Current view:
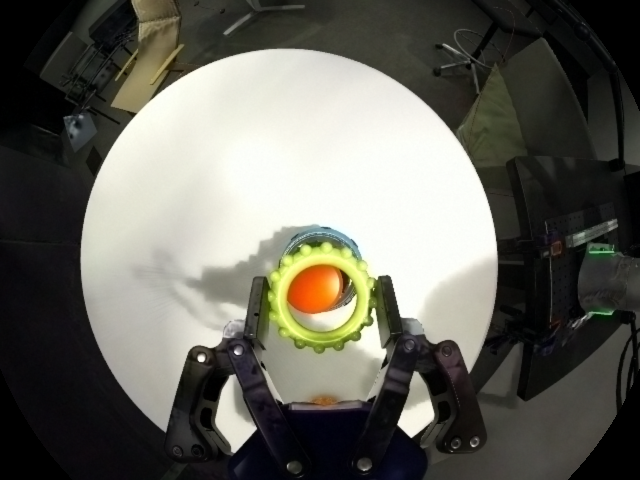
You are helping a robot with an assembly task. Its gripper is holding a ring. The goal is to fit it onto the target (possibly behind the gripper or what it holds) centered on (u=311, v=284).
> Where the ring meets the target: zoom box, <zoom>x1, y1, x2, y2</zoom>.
<zoom>250, 220, 410, 380</zoom>
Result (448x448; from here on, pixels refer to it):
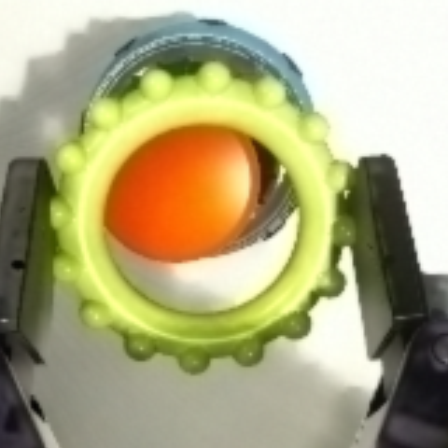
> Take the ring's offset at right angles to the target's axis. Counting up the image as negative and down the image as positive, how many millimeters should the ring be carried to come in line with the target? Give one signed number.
-7 mm
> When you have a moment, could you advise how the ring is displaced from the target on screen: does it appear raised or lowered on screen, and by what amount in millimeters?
Lowered, 7 mm
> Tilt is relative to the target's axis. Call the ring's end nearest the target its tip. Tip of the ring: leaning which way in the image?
Left
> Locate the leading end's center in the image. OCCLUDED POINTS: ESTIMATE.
(201, 215)
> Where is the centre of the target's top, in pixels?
(172, 181)
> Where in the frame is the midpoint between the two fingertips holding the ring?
(201, 157)
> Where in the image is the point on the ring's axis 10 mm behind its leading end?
(202, 224)
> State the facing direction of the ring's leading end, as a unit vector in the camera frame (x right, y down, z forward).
[-0.03, 0.06, 1.00]
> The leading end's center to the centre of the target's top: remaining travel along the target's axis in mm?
Unclear when looking along the axis: about 0 to 9 mm. A look from the side would help.
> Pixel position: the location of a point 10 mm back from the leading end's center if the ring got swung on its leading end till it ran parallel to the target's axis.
(198, 224)
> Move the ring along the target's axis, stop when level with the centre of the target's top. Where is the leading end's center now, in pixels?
(201, 212)
